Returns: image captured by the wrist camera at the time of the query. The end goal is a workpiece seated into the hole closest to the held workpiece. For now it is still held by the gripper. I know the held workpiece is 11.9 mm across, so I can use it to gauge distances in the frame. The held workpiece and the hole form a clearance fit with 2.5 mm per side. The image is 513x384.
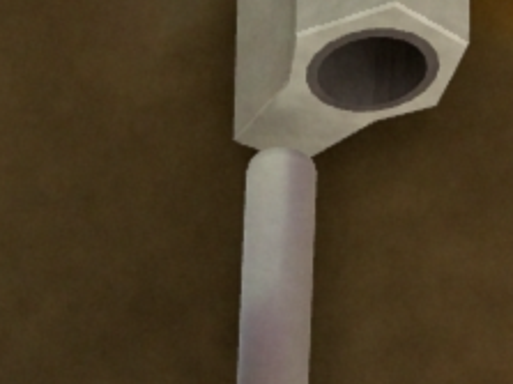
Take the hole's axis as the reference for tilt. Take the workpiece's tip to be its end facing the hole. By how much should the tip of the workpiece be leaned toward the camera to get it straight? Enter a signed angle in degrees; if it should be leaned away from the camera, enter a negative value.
5°

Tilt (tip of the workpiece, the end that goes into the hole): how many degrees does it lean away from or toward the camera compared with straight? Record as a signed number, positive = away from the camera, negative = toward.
5°

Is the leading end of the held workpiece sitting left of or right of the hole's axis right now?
left

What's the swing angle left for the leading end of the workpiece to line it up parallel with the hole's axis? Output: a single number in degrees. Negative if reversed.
1

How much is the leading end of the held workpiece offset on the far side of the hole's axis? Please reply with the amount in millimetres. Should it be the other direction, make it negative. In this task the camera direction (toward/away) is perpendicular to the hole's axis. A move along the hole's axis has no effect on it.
9
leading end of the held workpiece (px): x=281, y=162
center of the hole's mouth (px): x=371, y=73
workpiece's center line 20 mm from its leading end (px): x=277, y=273
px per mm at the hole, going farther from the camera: 4.1
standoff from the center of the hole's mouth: 9 mm
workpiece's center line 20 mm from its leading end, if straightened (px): x=279, y=277
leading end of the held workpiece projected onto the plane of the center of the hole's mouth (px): x=283, y=111
